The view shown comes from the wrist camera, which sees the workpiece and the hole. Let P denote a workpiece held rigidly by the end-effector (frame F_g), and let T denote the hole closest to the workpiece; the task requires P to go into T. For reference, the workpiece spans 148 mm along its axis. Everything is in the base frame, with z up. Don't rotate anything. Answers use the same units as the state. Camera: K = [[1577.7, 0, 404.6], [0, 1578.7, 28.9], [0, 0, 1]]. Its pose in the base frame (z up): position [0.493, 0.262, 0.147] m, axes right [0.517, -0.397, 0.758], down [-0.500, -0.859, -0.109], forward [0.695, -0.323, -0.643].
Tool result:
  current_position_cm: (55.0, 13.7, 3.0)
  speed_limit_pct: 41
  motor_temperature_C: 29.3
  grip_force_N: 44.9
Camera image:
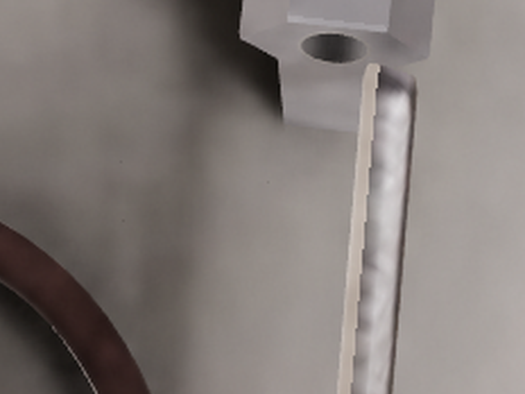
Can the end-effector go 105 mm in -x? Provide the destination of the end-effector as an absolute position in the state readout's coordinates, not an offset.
(44.5, 13.7, 3.0)

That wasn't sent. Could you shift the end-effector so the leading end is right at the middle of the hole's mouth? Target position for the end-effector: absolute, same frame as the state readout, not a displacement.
(54.9, 14.0, 2.4)

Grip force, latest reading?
44.9 N
